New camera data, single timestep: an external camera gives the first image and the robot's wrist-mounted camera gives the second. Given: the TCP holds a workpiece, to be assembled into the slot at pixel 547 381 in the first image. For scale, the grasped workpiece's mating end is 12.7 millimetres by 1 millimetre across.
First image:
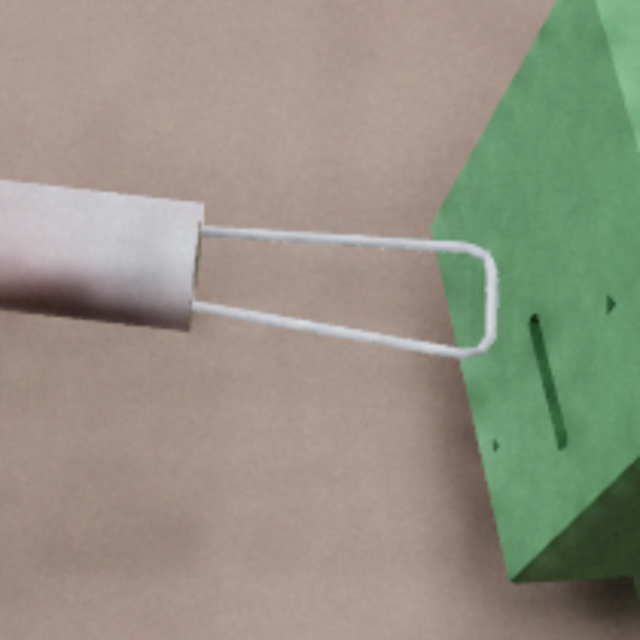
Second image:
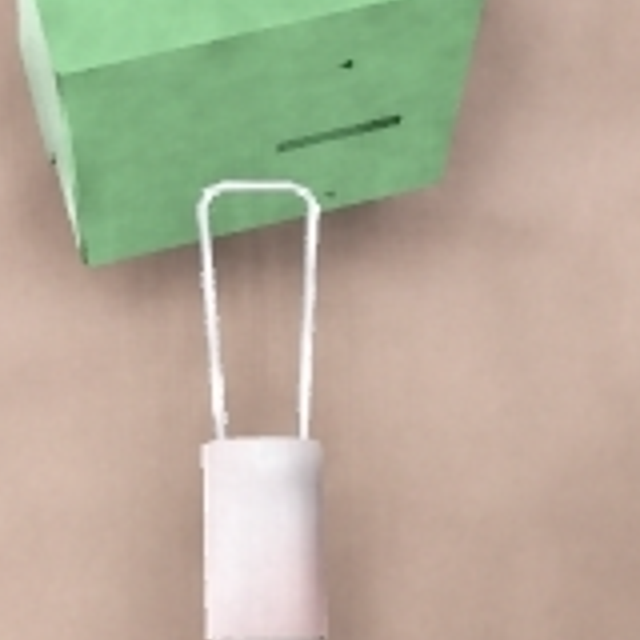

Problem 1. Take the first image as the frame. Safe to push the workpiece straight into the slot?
Not yet. Swing the workpiece's rear end 7° toward the bottom of the picture and 15° toward the viewer, pivoting on its leading end. Shift the workpiece 7.2 mm toward the bottom of the picture and 6.6 mm toward the viewer. Then guide it straight in.
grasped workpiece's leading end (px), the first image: (497, 304)
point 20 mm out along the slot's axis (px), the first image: (340, 386)
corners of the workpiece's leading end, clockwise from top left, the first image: (500, 250), (496, 353), (494, 358), (498, 256)
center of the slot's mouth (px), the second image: (339, 133)
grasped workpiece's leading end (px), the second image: (257, 180)
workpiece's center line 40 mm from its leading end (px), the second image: (266, 557)
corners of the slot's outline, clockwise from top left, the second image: (276, 143), (402, 113), (401, 124), (275, 153)
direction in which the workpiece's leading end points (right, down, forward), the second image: [-0.02, -0.98, 0.20]
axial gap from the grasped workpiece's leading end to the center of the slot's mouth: 2.0 mm
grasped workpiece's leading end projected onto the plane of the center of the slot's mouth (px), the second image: (251, 164)
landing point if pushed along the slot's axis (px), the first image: (517, 303)
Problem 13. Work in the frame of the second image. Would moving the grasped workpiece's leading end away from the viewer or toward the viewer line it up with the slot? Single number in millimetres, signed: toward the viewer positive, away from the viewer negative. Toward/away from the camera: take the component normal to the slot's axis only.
0.2
